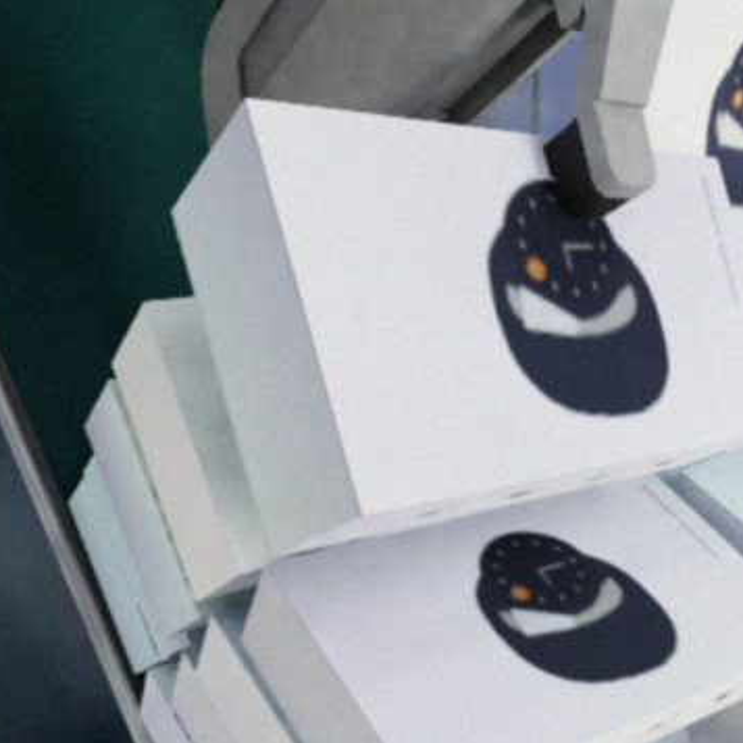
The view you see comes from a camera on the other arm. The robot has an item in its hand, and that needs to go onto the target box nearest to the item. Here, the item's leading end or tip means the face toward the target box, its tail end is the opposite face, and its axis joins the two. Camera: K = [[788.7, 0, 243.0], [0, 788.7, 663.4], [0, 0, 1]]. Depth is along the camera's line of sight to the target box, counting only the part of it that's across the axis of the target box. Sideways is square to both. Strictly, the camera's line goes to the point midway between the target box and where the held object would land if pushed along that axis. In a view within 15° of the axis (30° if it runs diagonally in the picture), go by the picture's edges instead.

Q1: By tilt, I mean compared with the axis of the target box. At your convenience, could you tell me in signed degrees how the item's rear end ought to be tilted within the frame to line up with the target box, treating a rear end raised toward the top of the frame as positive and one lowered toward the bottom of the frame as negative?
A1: +4.0°
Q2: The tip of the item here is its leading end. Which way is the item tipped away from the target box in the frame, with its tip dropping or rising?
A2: rising
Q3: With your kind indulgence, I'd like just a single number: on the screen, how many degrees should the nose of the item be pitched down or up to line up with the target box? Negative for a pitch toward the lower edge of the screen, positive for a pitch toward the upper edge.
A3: -4.0°
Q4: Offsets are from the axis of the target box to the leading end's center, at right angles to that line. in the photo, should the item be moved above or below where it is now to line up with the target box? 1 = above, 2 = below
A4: 1
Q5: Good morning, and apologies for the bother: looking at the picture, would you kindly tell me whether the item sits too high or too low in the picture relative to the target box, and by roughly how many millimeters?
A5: Too low, by 2.4 mm
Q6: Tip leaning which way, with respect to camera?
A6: Toward the camera.
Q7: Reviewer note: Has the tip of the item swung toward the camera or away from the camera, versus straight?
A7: The tip has swung 2.3° toward the camera.
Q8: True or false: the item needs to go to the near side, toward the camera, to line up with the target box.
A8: False
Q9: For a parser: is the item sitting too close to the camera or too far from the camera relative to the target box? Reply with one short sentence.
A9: It is too close to the camera.
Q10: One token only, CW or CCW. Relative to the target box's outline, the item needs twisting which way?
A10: CCW
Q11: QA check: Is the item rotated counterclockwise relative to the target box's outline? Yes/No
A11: No
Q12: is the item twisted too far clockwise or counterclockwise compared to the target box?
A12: clockwise
